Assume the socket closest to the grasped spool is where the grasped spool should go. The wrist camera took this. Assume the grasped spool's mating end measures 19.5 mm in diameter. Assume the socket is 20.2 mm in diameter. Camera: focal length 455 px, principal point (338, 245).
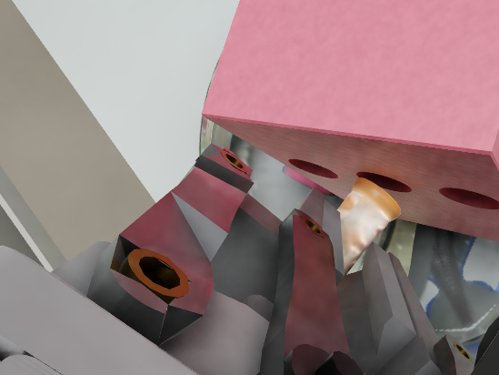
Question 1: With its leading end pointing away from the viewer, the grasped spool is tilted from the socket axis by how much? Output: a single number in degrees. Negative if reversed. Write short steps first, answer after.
If it were straight, the grasped spool would be seen about 80° from end-on
It's seen about 77° from end-on
Its rear end leans 80 - 77 = 3° toward the viewer, so its leading end points away from the viewer
Final answer: +3
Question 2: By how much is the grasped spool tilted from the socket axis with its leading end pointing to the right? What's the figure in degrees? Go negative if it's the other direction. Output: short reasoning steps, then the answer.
Leading end at (379, 194)
20 mm back along its center line: (344, 238)
If it were straight, that would be at (362, 249)
The difference has a component of 20.8 px to the left
At about 2.88 px/mm, that's 20.8 / 2.88 = 7.2 mm
Its rear end leans asin(7.2 / 20) = 21° that way, so its leading end points to the right
Final answer: +21
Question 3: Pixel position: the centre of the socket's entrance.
(383, 182)
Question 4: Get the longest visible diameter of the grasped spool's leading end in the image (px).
56 px
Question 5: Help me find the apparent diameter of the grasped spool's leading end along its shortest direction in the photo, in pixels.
13 px
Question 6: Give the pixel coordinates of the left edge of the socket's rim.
(356, 173)
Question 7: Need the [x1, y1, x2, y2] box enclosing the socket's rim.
[356, 171, 411, 192]
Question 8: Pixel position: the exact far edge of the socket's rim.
(382, 187)
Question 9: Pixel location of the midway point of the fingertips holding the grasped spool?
(336, 250)
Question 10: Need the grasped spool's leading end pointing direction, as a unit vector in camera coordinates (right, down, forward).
[0.63, -0.77, 0.08]
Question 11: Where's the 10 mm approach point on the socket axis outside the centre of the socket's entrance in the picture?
(375, 209)
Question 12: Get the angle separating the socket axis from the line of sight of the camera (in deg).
78 degrees
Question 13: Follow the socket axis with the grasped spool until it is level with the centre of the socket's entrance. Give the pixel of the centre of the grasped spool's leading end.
(383, 182)
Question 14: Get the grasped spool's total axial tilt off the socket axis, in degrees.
21 degrees
